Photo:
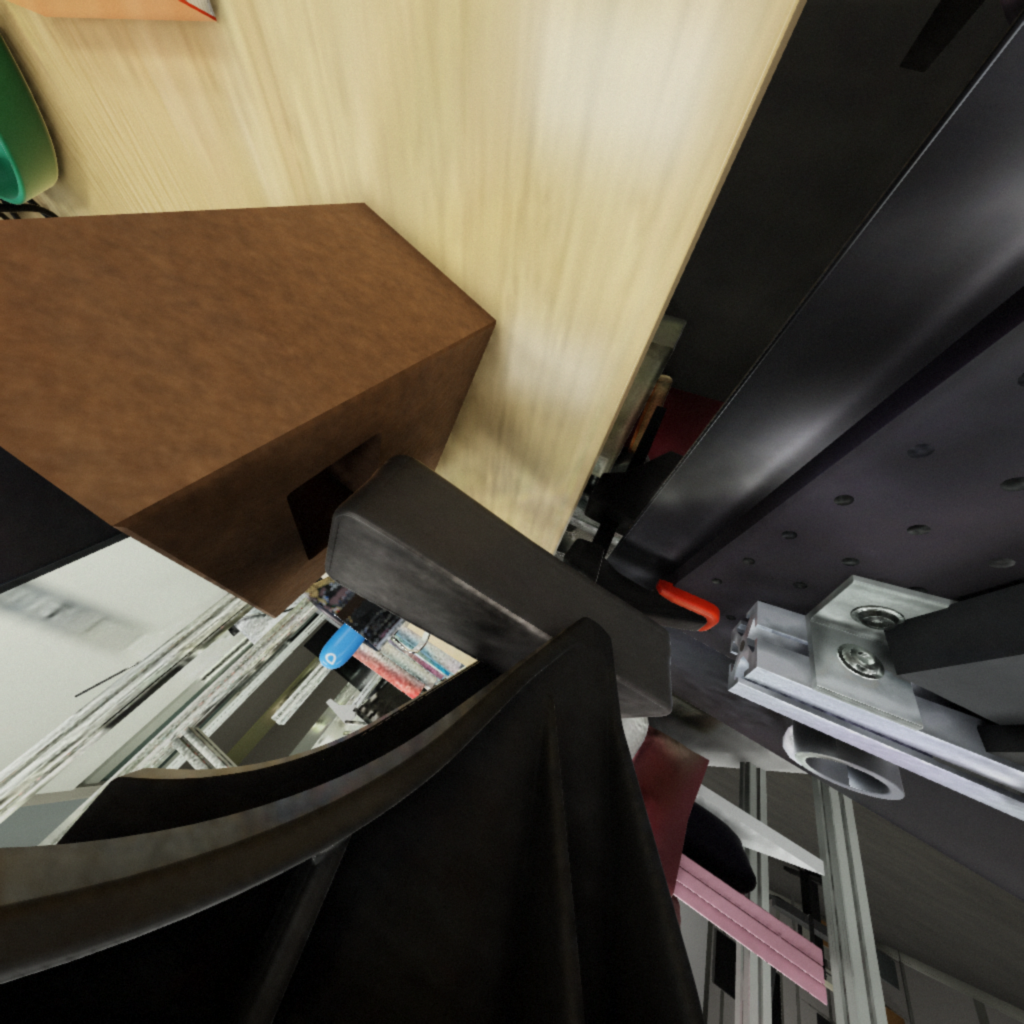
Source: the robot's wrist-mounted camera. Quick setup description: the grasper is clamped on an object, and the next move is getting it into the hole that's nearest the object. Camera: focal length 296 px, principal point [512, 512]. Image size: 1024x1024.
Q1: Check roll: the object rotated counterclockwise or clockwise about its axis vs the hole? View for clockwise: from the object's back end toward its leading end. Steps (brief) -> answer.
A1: Across its leading end, its midline runs from [323, 544] to [380, 488]
Matched to the hole, that would run from [323, 547] to [381, 485]
So it's rolled about 9° clockwise
=> clockwise
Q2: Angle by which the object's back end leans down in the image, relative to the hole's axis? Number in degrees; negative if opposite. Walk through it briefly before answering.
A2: Leading end at [354, 513]
50 mm back along its center line: [473, 587]
If it were straight, that would be at [466, 600]
The difference has a component of 15.3 px up in the image
At about 2.82 px/mm, that's 15.3 / 2.82 = 5.4 mm
Its back end leans asin(5.4 / 50) = 6° that way, so its leading end points down in the image
=> -6
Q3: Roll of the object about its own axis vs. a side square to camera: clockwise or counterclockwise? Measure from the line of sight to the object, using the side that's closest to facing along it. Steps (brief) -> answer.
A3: Across its leading end, its midline runs from [323, 544] to [380, 488]
Square to the camera, that would run from [325, 549] to [381, 480]
So it's rolled about 29° clockwise
=> clockwise
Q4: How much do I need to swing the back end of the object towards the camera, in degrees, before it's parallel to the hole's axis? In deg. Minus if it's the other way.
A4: 3
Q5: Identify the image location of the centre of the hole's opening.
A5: [341, 504]
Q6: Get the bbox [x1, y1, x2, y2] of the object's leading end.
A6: [320, 453, 389, 564]
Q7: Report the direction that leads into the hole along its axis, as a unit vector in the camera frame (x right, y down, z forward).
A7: [-0.77, -0.63, -0.08]
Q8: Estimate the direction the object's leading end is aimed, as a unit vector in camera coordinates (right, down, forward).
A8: [-0.81, -0.56, -0.17]
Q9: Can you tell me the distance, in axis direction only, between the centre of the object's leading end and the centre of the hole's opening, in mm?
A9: 4.1 mm
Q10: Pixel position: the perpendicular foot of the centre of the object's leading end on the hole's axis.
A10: [351, 512]
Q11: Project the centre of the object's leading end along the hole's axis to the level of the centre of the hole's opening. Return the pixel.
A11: [344, 505]
